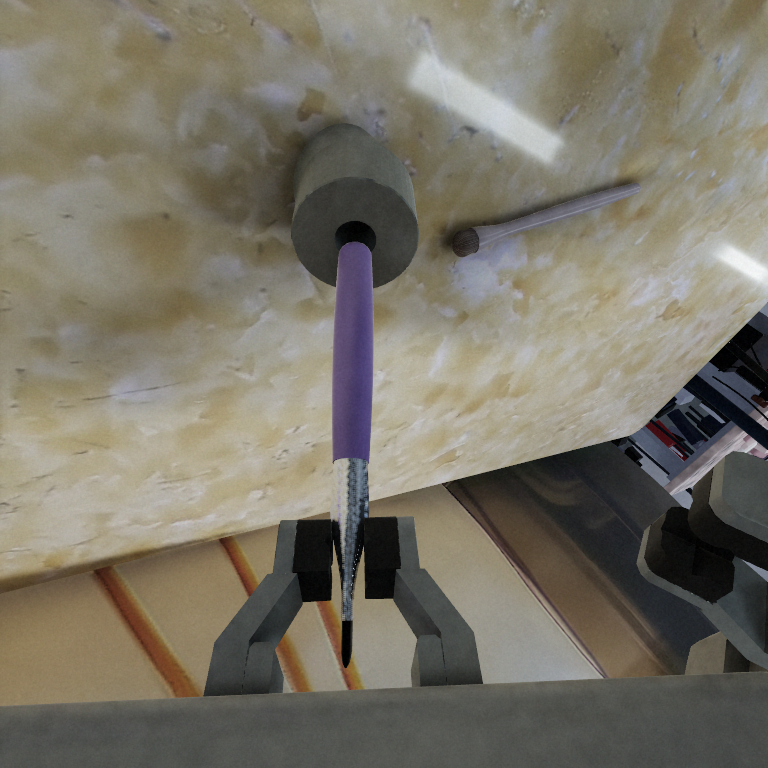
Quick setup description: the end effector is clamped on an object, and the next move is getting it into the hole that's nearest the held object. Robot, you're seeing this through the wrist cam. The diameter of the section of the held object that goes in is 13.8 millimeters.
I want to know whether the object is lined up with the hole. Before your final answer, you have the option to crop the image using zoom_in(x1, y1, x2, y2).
zoom_in(240, 170, 460, 390)
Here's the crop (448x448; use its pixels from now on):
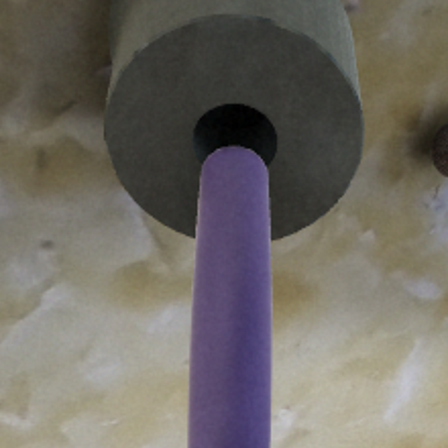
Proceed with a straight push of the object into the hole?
No. Swing the object's back end 16° toward the viewer, pivoting on its leading end. Shift the object 4.5 mm away from the viewer. Then slide it straight in.
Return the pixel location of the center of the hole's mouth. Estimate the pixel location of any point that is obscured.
(234, 142)
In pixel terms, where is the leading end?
(234, 156)
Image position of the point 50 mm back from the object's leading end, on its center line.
(230, 385)
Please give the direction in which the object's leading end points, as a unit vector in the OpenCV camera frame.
[-0.01, -0.91, 0.42]
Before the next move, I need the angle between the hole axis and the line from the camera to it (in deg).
32°
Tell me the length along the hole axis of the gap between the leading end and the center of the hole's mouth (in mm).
11.8 mm
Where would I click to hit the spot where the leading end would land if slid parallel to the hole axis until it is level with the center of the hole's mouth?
(235, 122)
